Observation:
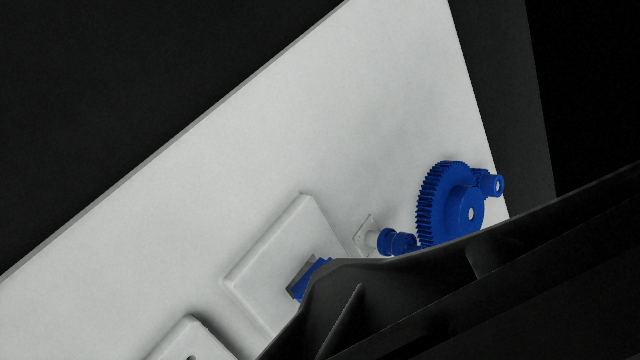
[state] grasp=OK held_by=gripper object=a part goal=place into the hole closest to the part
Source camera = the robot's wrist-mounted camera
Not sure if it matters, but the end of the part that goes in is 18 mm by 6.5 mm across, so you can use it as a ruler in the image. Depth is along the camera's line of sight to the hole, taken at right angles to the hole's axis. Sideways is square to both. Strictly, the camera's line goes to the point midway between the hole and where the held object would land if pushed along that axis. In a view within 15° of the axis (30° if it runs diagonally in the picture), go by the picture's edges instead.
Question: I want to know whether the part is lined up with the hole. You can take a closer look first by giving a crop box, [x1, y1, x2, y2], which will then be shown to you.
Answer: [260, 230, 360, 330]
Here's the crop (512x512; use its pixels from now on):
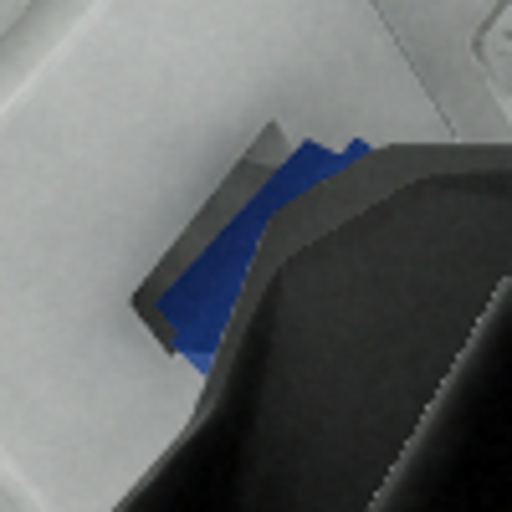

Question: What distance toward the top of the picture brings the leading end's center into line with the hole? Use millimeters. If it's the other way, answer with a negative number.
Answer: 0

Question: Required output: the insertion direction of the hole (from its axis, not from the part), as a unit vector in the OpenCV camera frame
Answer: [-0.69, -0.08, 0.72]

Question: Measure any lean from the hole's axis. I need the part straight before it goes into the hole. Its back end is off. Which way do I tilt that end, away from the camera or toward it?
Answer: Away from the camera.

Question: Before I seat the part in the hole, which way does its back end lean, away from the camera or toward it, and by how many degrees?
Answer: Toward the camera, by 20 degrees.

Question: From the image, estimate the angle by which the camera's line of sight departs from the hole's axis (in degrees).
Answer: 45 deg

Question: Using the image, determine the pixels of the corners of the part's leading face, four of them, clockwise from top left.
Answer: (307, 137), (356, 190), (205, 358), (153, 306)

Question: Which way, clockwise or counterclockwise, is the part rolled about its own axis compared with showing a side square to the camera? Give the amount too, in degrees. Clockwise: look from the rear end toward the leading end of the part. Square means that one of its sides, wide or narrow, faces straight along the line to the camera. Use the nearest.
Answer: Clockwise, 11 deg

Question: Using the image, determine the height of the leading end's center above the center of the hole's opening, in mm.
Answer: 4 mm

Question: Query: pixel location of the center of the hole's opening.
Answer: (224, 236)

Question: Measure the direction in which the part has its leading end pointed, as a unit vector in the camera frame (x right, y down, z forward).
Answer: [-0.39, -0.03, 0.92]

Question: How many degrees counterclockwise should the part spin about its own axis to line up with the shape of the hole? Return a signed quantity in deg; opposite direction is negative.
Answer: -3

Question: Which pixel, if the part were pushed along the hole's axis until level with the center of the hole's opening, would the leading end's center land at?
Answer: (222, 234)
